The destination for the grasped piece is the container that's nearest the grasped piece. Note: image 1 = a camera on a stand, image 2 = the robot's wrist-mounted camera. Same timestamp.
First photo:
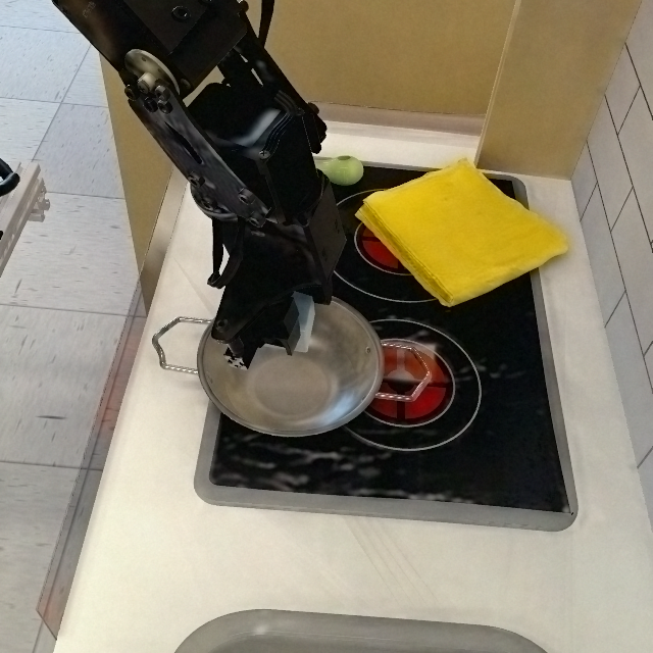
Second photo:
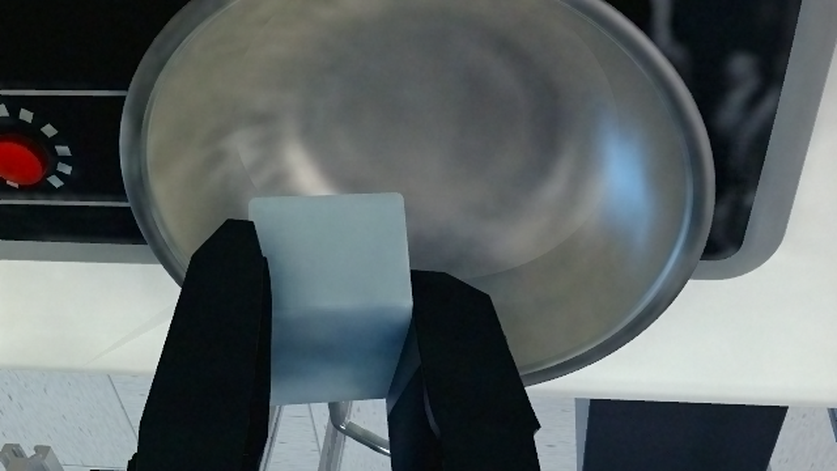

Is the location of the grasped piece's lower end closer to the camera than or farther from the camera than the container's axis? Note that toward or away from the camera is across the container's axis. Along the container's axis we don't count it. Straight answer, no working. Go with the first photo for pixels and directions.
farther
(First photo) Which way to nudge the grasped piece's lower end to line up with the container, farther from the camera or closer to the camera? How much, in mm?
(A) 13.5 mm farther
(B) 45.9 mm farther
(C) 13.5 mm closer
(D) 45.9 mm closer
C
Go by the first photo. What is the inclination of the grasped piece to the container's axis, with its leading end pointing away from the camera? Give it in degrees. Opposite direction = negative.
11
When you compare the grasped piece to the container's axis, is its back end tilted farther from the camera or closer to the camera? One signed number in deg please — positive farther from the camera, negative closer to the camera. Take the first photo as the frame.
-11
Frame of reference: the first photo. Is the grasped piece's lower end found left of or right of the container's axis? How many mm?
2.3 mm left
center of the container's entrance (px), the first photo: (291, 355)
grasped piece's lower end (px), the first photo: (288, 329)
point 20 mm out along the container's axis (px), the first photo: (292, 331)
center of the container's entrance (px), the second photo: (408, 215)
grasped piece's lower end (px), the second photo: (328, 246)
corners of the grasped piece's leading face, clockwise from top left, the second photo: (248, 195), (403, 189), (399, 291), (261, 297)
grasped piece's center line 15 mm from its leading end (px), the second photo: (331, 315)
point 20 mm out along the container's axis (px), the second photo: (394, 302)
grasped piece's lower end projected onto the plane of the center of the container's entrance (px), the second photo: (333, 227)
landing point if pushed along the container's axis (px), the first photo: (287, 335)
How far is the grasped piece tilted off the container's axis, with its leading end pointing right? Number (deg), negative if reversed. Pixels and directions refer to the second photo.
-12
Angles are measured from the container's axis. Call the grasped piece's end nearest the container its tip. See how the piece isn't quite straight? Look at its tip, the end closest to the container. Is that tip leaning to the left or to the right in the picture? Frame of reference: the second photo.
Left
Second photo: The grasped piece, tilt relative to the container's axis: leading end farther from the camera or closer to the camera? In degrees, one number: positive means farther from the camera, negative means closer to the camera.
-1
